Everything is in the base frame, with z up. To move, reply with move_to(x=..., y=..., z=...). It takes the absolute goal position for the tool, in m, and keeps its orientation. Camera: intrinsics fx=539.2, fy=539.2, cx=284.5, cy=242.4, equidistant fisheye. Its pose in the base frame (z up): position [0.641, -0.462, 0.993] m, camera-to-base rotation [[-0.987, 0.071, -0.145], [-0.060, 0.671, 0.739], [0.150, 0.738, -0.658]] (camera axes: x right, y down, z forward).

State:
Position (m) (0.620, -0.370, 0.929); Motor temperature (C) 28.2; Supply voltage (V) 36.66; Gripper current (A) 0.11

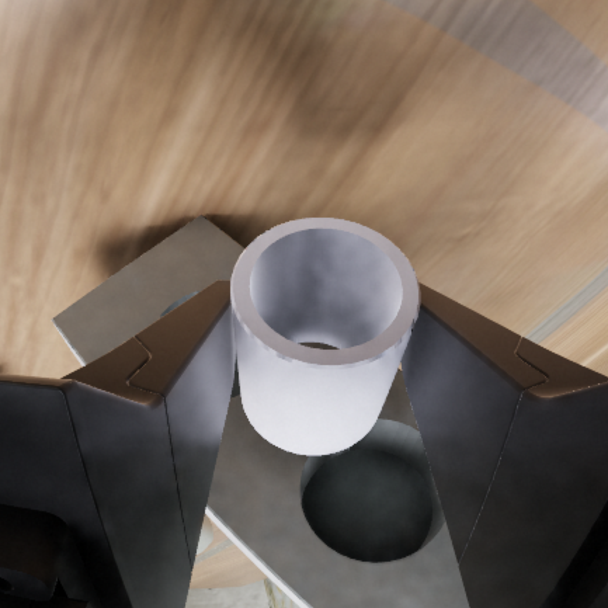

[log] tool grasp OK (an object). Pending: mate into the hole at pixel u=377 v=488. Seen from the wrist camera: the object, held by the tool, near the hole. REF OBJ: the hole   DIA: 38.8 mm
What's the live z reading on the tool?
0.929 m
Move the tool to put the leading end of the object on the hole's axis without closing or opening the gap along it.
move_to(x=0.607, y=-0.371, z=0.951)
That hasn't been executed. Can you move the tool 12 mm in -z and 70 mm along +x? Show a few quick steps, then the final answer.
Now at (0.620, -0.370, 0.929)
Move by (0.070, 0.000, -0.012)
x: 0.620 + 0.070 = 0.690
y: -0.370 + 0.000 = -0.370
z: 0.929 - 0.012 = 0.917
Answer: move_to(x=0.690, y=-0.370, z=0.917)
